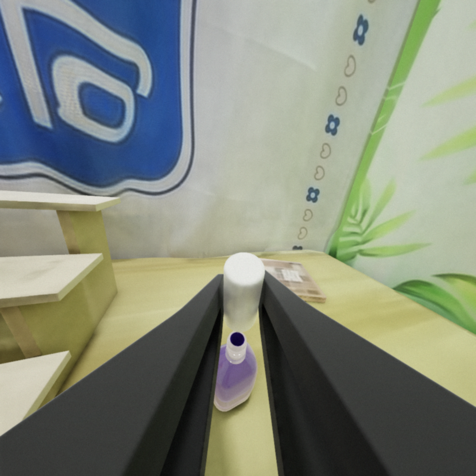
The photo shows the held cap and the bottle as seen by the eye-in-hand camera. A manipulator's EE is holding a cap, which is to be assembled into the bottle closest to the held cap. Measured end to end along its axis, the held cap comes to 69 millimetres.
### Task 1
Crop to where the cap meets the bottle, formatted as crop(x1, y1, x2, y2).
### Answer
crop(200, 270, 300, 370)
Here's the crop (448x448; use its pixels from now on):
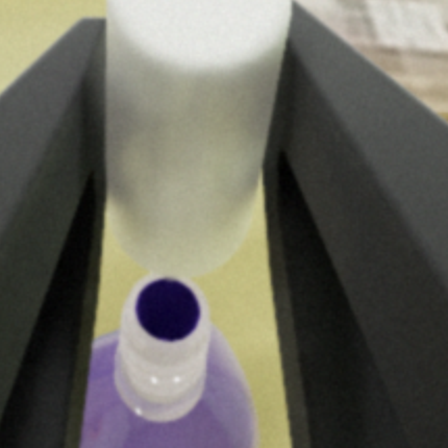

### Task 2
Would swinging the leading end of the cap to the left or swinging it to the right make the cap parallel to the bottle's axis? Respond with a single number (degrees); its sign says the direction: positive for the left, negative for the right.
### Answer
1

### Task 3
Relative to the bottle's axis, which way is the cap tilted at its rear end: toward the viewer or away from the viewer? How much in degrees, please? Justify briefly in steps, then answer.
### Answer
If it were straight, the cap would be seen about 39° from end-on
It's seen about 16° from end-on
Its rear end leans 39 - 16 = 23° toward the viewer, so its leading end points away from the viewer
Answer: 23° toward

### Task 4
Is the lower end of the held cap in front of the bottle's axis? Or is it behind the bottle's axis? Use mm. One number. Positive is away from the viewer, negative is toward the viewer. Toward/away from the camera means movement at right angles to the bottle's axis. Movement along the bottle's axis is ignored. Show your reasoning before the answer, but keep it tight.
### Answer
Leading end at (172, 269), bottle at (167, 308)
Gap along the axis ≈ 3.6 mm
Pushed straight in, it lands at (169, 287)
Its miss has a component of 20.9 px away from the viewer
Scale that way ≈ 6.55 px/mm
Offset = 20.9 / 6.55 = 3.2 mm
Answer: 3.2
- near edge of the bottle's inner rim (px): (163, 339)
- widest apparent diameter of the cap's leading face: 31 px
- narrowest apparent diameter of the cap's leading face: 27 px
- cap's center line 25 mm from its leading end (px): (178, 203)
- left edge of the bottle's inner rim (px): (136, 301)
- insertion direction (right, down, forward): [-0.10, 0.94, 0.33]
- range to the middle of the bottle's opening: 11.5 cm
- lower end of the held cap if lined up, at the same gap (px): (170, 289)
